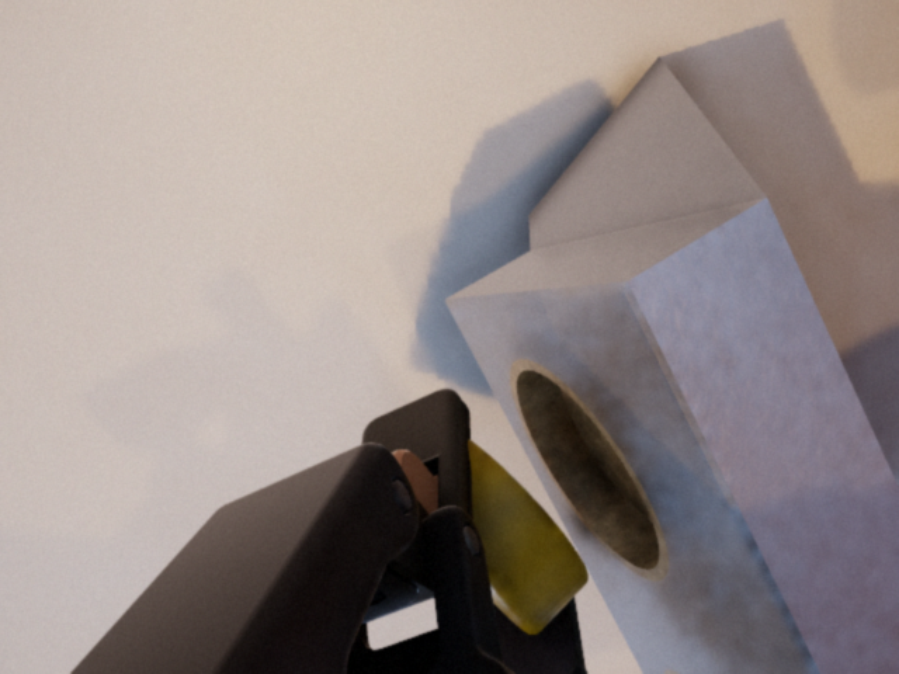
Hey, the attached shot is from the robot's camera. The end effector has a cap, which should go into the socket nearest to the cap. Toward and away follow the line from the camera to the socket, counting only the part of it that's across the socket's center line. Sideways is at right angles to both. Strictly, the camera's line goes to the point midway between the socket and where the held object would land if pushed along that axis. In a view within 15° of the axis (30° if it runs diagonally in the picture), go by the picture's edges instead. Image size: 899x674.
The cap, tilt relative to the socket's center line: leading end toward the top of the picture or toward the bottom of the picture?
Up

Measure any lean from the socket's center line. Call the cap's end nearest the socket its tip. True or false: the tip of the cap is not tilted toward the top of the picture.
False

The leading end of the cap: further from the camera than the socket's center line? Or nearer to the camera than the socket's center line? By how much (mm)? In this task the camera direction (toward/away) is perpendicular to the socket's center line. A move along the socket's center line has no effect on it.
Further, 15.0 mm

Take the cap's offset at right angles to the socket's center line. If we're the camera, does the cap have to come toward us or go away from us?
toward us

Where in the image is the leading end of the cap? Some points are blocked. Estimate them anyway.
(515, 500)

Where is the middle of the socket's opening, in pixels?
(582, 469)

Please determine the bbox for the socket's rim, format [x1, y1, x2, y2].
[516, 370, 659, 569]

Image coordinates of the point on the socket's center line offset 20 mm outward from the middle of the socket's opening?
(493, 527)

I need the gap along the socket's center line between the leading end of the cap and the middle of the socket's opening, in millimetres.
10.9 mm

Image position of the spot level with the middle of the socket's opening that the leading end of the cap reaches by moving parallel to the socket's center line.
(559, 471)

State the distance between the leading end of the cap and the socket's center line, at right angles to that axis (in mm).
15.1 mm
